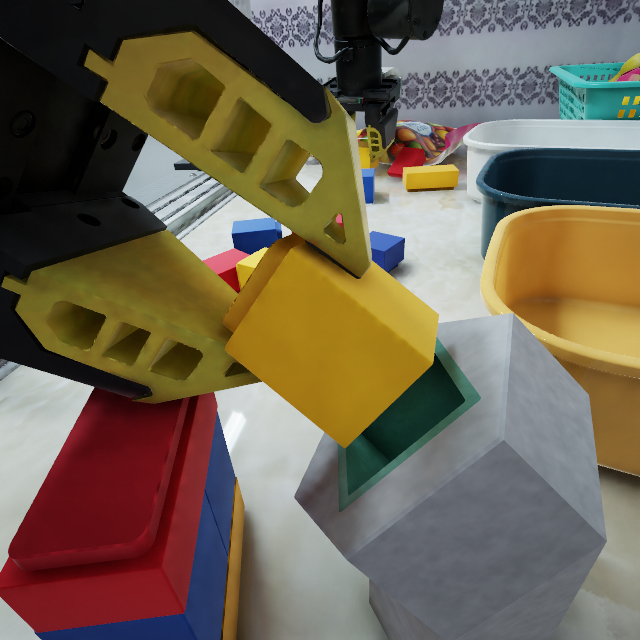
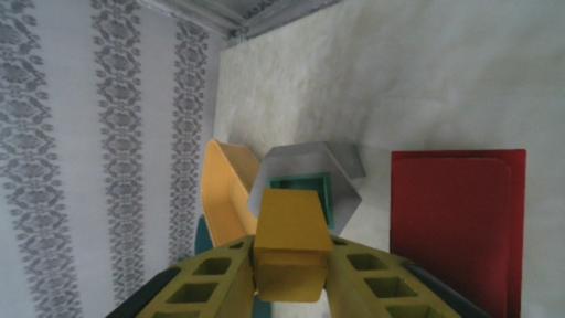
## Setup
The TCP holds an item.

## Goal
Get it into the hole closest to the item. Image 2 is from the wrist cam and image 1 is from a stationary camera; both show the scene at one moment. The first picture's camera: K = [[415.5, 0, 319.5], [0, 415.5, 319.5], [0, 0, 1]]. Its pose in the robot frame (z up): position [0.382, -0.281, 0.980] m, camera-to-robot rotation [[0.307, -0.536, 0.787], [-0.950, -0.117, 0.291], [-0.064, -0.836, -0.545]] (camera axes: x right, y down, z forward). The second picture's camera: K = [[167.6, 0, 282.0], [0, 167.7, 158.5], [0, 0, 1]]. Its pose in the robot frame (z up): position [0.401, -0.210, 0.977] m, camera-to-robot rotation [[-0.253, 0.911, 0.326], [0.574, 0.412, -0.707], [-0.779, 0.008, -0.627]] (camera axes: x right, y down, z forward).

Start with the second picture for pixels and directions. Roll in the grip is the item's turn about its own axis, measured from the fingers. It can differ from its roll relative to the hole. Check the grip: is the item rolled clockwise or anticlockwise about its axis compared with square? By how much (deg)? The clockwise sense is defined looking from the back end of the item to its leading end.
5° clockwise
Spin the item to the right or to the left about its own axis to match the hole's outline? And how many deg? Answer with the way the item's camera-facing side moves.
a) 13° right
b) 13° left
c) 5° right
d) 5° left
b
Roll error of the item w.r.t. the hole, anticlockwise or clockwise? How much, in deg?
13° clockwise
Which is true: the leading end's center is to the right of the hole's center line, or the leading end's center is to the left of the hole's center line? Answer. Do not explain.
left
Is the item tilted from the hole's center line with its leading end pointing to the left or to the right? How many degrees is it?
9° left
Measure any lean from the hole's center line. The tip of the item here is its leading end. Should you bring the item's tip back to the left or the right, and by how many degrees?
The right, 9°
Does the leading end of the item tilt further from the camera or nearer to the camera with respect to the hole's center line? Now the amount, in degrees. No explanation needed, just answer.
8° nearer
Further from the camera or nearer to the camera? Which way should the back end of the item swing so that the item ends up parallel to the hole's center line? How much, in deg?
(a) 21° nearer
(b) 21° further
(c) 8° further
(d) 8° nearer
d
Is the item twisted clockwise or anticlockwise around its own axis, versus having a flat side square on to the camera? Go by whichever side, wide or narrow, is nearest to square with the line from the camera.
clockwise
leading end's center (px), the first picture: (395, 377)
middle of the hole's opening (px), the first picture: (393, 411)
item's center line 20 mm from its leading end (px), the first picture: (335, 328)
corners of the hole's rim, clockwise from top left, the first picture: (344, 418), (429, 344), (466, 400), (348, 496)
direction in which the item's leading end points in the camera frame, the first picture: [0.78, 0.63, -0.02]
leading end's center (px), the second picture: (288, 209)
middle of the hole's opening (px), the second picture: (300, 203)
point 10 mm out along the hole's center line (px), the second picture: (299, 212)
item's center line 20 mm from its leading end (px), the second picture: (289, 236)
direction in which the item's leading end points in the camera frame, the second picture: [0.00, -0.45, 0.89]
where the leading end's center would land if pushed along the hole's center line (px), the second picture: (289, 203)
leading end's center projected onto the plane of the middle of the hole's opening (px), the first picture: (414, 395)
